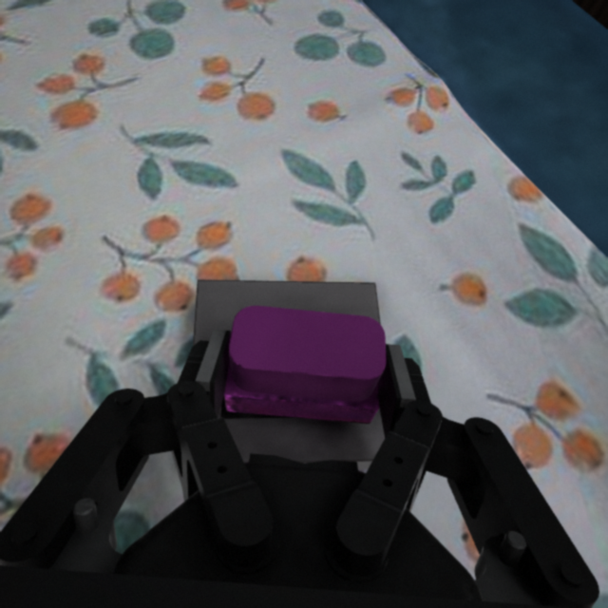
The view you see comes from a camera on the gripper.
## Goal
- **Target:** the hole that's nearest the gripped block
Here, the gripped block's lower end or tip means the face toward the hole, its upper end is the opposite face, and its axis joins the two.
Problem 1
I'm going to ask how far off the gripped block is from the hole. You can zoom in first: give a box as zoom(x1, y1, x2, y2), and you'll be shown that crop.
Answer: zoom(170, 250, 450, 530)
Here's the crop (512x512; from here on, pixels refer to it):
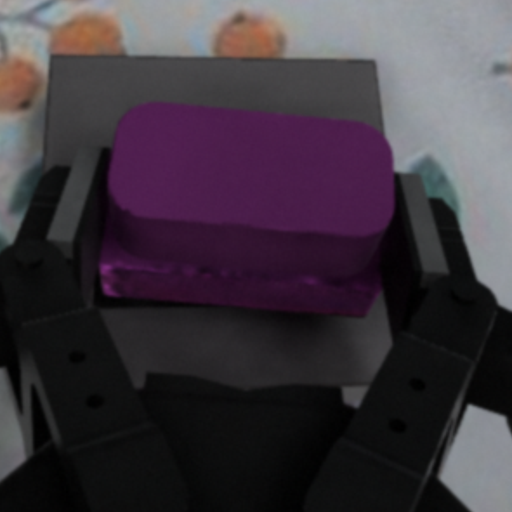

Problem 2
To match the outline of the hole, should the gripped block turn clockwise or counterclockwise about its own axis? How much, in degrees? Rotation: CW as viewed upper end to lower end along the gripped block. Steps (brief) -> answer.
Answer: Across its lower end, its midline runs from (111, 233) to (366, 256)
Matched to the hole, that would run from (110, 246) to (365, 243)
So it's rolled about 7° clockwise
=> counterclockwise, 7°

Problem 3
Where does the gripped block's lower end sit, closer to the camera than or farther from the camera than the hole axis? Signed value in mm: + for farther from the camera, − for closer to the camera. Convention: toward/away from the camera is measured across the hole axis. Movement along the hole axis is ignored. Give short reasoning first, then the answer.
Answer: Lower end at (239, 245), hole at (223, 239)
Gap along the axis ≈ 4.9 mm
Pushed straight in, it lands at (237, 250)
Its miss has a component of 7.0 px closer to the camera
Scale that way ≈ 3.77 px/mm
Offset = 7.0 / 3.77 = 1.9 mm
=> -1.9

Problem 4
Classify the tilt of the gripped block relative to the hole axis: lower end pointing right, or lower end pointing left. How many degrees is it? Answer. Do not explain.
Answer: right, 3°

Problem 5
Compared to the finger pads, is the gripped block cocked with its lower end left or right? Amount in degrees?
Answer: left, 1°

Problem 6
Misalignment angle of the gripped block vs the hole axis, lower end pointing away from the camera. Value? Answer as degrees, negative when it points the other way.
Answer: -5

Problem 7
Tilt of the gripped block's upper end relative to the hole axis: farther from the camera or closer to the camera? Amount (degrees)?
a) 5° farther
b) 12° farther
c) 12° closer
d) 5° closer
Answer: a
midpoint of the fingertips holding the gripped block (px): (246, 196)
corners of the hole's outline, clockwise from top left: (95, 176), (344, 176), (356, 304), (89, 308)
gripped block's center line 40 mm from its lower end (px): (253, 168)
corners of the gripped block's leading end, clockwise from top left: (121, 176), (365, 199), (366, 319), (101, 295)
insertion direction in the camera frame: [-0.10, 0.45, 0.89]
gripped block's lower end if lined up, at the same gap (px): (225, 233)
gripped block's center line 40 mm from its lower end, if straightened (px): (258, 187)
